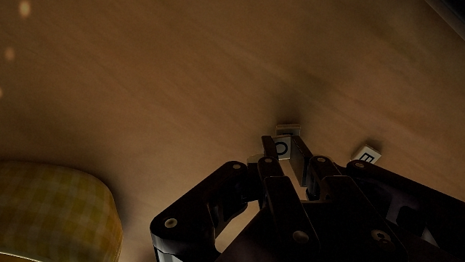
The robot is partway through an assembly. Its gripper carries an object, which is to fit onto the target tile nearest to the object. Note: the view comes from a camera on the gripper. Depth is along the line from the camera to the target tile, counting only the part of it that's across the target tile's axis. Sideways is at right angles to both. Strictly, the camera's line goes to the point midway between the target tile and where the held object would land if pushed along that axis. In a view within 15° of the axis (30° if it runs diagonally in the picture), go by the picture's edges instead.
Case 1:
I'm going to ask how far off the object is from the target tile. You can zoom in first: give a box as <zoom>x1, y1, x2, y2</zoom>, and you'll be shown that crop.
<zoom>220, 90, 320, 190</zoom>
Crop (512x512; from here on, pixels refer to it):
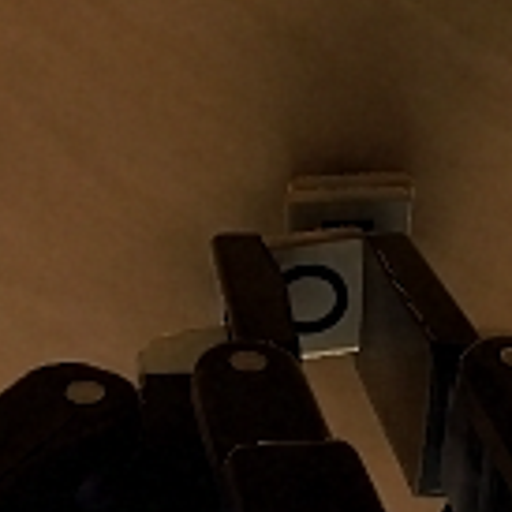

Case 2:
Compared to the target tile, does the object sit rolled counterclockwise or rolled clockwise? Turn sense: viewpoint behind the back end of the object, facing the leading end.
counterclockwise

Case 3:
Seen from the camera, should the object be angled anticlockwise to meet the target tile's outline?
No

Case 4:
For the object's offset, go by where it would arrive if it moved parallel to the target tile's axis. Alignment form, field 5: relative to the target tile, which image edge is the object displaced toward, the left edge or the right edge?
Left edge

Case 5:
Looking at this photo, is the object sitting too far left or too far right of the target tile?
It's sitting too far left.

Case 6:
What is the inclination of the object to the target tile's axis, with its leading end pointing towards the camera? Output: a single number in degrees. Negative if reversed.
-9

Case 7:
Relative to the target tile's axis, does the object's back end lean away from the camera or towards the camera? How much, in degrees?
towards, 9 degrees

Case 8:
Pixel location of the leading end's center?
(303, 290)

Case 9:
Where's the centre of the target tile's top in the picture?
(347, 253)

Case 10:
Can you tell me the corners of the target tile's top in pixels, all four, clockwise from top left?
(287, 199), (414, 194), (404, 304), (283, 310)

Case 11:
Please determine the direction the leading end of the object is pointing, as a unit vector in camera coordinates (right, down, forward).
[0.02, -0.26, 0.97]

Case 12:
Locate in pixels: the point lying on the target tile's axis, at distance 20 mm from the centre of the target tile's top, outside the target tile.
(383, 319)

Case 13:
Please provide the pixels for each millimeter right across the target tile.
6.7

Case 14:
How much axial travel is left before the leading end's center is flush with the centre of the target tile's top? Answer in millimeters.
4 mm

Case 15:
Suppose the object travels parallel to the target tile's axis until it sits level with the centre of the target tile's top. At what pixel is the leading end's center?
(297, 277)

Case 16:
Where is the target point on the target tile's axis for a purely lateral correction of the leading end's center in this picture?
(354, 266)
